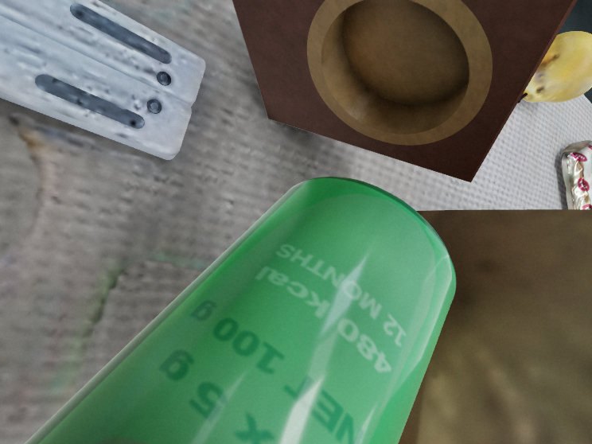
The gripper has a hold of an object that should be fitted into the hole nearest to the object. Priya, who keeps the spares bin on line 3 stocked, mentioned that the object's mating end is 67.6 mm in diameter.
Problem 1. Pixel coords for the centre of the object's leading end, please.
(356, 252)
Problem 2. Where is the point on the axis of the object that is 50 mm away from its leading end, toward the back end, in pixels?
(277, 370)
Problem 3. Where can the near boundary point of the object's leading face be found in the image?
(404, 198)
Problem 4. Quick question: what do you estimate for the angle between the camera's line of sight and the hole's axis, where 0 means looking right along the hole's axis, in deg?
42°
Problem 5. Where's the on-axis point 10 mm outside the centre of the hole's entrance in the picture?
(378, 92)
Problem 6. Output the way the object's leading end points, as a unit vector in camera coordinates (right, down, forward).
[0.57, -0.61, 0.55]
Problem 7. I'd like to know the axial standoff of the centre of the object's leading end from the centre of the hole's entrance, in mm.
83.1 mm
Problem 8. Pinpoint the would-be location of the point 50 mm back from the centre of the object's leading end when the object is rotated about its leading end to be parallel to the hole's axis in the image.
(288, 383)
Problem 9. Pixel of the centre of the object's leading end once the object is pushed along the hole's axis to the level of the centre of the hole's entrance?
(438, 98)
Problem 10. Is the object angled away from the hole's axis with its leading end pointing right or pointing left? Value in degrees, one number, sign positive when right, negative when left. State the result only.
+7
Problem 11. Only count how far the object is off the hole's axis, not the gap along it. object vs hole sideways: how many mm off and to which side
24.4 mm, right
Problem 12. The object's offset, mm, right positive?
24.4 mm
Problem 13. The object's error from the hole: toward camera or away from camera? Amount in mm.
Toward camera, 1.9 mm.
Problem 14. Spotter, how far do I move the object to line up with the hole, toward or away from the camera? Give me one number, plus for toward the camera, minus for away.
-1.9 mm
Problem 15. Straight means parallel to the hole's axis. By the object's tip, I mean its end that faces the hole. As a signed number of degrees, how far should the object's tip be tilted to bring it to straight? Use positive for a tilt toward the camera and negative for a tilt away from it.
+17°
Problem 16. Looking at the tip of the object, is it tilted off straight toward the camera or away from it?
Away
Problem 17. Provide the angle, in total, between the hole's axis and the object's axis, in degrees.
18°
